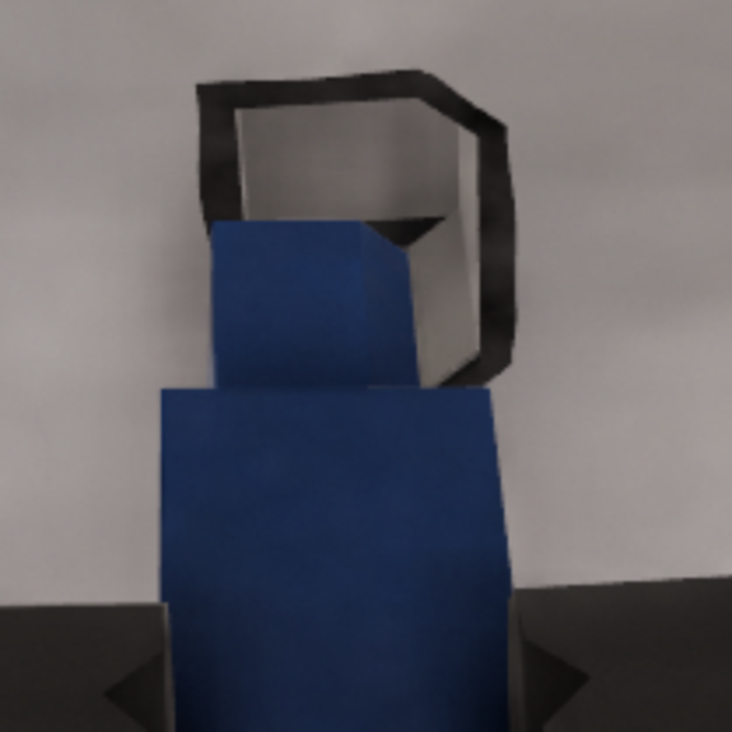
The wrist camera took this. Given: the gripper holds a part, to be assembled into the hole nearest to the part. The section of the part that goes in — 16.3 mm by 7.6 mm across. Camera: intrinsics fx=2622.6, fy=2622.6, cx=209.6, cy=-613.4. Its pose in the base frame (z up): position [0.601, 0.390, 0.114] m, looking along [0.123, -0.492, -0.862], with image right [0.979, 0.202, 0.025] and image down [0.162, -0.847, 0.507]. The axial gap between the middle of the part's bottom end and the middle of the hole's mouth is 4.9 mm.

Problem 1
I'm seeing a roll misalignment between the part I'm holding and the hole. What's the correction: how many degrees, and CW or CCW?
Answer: 4° CCW
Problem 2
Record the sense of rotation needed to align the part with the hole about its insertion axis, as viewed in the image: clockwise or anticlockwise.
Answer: anticlockwise
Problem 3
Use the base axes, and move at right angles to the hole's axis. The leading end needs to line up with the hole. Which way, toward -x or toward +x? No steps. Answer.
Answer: +x
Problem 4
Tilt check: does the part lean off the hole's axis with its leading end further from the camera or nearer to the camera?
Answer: Nearer
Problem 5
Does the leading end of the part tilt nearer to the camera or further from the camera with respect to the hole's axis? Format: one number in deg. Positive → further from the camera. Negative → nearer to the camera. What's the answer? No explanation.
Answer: -4
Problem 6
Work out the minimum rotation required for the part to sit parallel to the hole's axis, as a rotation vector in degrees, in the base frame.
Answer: [-4, 0, 0]
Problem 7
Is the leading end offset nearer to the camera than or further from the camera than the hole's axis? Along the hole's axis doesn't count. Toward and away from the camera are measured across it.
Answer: Nearer
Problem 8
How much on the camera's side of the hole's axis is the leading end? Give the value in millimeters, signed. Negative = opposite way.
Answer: 1
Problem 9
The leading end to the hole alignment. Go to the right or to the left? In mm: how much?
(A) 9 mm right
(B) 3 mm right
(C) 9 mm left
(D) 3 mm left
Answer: B
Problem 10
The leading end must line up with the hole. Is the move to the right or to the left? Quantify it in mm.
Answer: 3 mm right
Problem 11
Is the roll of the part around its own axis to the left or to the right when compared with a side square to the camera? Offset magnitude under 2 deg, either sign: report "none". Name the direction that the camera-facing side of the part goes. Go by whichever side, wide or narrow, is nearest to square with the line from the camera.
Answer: Right
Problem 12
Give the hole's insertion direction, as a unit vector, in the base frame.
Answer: [0.00, 0.00, -1.00]
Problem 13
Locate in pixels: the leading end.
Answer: [304, 349]
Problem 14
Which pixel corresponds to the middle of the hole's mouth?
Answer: [363, 259]
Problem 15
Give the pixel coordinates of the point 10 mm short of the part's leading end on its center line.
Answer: [315, 586]
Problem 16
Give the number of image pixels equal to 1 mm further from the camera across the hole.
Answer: 16.6
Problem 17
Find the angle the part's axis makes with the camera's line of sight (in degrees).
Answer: 55
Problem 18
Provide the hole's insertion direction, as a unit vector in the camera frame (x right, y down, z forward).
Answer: [-0.02, -0.51, 0.86]
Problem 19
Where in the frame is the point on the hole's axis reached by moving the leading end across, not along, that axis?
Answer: [372, 355]
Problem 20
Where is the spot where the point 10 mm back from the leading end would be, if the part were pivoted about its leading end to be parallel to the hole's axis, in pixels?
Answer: [319, 574]
